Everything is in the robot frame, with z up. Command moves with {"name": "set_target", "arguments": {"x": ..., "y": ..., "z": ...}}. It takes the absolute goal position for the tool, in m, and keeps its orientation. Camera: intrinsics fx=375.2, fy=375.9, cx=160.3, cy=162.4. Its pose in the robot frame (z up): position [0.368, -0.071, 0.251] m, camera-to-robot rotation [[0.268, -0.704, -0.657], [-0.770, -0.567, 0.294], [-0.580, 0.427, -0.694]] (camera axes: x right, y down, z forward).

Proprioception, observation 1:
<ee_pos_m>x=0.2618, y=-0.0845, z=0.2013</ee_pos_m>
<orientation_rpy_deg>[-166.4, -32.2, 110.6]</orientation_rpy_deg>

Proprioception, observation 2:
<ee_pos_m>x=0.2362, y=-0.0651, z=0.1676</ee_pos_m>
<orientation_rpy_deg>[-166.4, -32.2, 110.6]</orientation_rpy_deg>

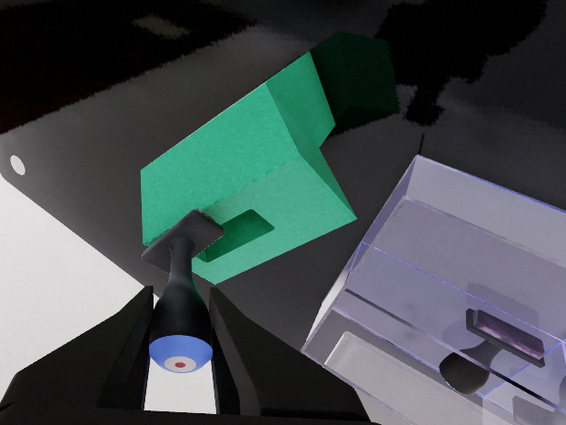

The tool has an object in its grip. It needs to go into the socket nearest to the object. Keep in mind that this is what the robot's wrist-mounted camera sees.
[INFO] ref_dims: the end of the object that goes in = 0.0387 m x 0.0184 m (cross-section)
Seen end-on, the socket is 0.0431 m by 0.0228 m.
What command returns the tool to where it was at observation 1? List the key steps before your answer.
Now at x=0.2362, y=-0.0651, z=0.1676
Move by x=0.0256, y=-0.0194, z=0.0337
x: 0.2362 + 0.0256 = 0.2618
y: -0.0651 - 0.0194 = -0.0845
z: 0.1676 + 0.0337 = 0.2013
Answer: {"name": "set_target", "arguments": {"x": 0.2618, "y": -0.0845, "z": 0.2013}}

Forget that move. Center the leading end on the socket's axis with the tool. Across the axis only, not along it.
{"name": "set_target", "arguments": {"x": 0.2310, "y": -0.0848, "z": 0.1507}}
